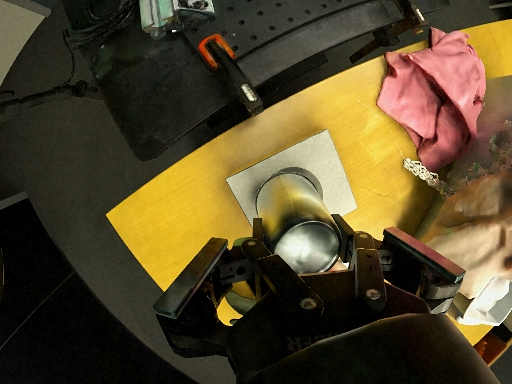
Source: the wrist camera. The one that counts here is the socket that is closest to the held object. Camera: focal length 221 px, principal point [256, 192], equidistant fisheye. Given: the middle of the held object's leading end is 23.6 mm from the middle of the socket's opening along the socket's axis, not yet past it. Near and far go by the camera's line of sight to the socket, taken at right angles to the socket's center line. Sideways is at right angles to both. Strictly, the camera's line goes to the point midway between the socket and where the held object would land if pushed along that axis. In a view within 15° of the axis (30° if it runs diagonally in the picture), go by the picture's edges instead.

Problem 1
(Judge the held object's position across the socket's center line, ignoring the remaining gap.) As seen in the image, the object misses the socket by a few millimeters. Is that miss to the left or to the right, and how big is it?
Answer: To the left, 7.2 mm
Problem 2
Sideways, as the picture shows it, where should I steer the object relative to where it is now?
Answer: Further right
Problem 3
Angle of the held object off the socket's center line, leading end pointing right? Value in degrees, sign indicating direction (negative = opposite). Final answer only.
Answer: 1
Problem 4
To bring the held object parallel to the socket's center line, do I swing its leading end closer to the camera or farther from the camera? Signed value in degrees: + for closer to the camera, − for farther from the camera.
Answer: -1
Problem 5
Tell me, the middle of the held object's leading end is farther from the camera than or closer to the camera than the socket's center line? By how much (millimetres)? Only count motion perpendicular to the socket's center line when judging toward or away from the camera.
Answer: Closer, 6.0 mm
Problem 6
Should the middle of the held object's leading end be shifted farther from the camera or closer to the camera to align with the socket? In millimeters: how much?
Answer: Farther, 6.0 mm
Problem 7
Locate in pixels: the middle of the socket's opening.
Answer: [292, 198]
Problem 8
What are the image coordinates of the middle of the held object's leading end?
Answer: [287, 203]
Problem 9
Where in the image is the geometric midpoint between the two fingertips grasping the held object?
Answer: [296, 226]
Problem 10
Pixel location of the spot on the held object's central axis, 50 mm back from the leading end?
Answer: [296, 224]
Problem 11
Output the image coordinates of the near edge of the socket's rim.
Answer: [278, 170]
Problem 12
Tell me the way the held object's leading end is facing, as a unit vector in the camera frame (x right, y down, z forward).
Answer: [0.00, -0.29, 0.96]
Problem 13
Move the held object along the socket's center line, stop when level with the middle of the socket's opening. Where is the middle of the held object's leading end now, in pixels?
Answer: [284, 196]
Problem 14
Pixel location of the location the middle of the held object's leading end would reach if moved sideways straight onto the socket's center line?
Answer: [296, 205]
